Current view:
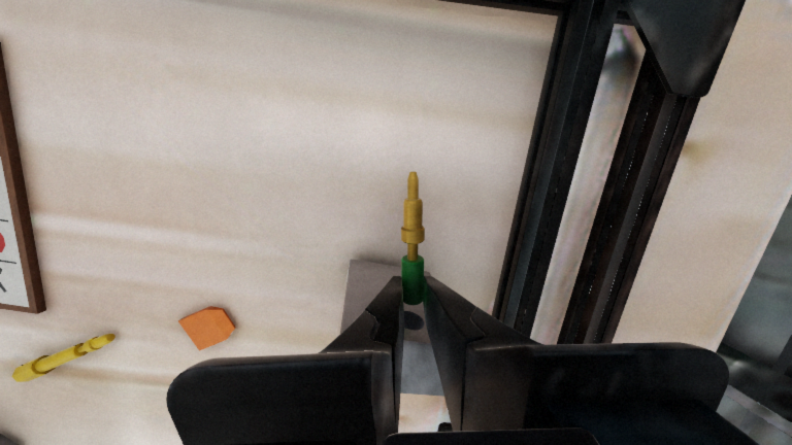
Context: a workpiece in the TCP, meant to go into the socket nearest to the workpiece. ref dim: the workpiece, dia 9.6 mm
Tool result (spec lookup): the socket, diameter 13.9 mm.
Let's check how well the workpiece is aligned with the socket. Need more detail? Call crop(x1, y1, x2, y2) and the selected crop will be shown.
crop(320, 230, 460, 370)
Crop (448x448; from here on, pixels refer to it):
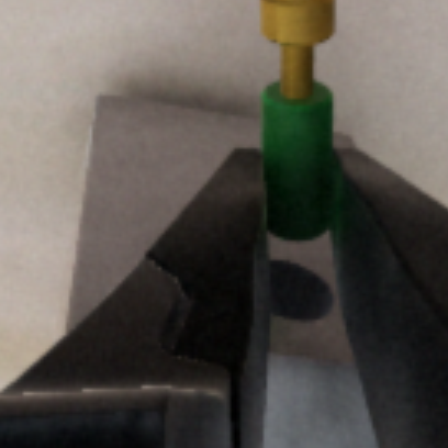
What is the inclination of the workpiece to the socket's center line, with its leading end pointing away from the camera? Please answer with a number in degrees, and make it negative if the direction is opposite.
+6
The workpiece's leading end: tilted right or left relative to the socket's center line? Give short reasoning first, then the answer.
Leading end at (296, 223)
30 mm back along its center line: (297, 19)
If it were straight, that would be at (352, 21)
The difference has a component of 52.5 px left
At about 7.75 px/mm, that's 52.5 / 7.75 = 6.8 mm
Its rear end leans asin(6.8 / 30) = 13° that way, so its leading end points right
Answer: Right
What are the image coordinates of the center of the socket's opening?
(287, 288)
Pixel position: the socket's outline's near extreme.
(280, 316)
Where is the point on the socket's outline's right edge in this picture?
(334, 304)
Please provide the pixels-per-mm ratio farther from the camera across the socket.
4.0
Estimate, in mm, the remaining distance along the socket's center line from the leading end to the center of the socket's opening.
11.7 mm
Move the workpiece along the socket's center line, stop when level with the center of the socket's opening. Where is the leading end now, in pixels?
(276, 295)
